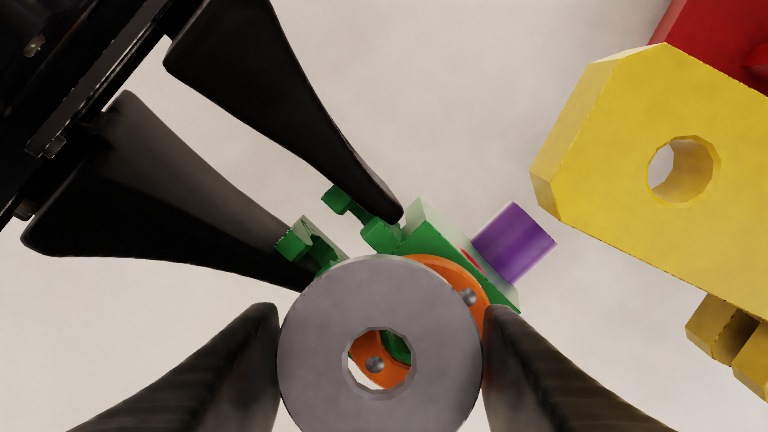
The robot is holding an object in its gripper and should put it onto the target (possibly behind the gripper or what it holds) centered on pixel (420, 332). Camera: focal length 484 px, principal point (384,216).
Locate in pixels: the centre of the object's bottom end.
(379,349)
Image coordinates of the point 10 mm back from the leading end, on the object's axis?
(379,363)
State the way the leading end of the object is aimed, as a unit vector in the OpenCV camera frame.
[0.01, -0.03, 1.00]
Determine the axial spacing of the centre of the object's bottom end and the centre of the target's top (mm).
9.7 mm
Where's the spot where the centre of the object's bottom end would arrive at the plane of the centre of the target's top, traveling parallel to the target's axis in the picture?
(380,331)
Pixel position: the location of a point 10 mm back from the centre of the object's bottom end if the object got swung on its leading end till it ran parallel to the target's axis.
(378,370)
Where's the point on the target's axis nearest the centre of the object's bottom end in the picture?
(422,350)
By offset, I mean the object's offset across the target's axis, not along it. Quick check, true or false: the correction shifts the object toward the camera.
False
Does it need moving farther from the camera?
Yes.
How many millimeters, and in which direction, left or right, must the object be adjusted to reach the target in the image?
10.4 mm, right
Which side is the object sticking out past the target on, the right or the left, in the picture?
left
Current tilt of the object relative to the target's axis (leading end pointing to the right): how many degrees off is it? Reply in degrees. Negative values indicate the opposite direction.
-1
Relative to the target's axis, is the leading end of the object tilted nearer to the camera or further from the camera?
Further
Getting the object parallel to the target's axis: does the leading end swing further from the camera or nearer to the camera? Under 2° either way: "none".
Nearer
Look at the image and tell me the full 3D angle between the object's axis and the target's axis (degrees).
11°
